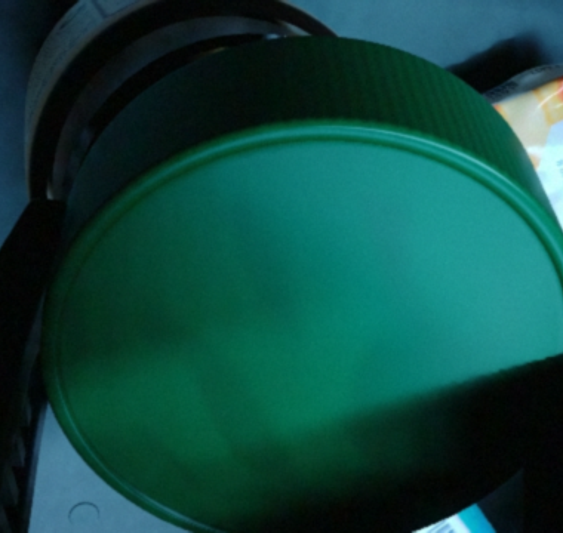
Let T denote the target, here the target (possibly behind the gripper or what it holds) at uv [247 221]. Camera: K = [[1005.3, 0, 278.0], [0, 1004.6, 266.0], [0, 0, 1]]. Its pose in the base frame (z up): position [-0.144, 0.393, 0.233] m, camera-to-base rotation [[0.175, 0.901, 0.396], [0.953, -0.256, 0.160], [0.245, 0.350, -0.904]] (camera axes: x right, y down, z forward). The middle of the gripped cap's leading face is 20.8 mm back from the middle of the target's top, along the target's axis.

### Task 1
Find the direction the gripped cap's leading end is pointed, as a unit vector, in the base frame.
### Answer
[-0.18, 0.24, -0.95]
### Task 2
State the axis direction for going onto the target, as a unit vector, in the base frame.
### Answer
[0.00, 0.00, -1.00]
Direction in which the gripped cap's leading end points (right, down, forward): [-0.03, -0.56, 0.83]
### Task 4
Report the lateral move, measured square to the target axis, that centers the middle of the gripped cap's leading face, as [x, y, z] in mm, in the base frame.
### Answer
[-0.6, -3.6, 0.0]
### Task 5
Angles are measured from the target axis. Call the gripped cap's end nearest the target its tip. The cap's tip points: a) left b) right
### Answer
b
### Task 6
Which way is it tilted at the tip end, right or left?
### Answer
right
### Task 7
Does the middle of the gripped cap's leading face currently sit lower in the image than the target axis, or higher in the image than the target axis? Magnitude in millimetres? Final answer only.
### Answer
0.1 mm higher
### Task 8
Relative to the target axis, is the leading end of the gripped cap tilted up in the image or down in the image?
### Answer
Up
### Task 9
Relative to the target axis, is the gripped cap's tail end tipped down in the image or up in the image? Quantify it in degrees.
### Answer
13° down
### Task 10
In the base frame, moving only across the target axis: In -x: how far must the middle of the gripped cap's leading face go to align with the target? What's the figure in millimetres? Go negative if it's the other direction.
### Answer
0.6
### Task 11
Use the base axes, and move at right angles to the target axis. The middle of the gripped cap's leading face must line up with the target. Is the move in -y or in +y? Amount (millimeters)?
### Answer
3.6 mm -y
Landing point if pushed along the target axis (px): [270, 219]
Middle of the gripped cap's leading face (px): [305, 264]
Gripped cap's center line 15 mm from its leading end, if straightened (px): [336, 305]
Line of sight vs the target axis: 22°
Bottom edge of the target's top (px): [249, 387]
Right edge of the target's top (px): [422, 207]
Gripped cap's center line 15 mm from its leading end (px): [311, 329]
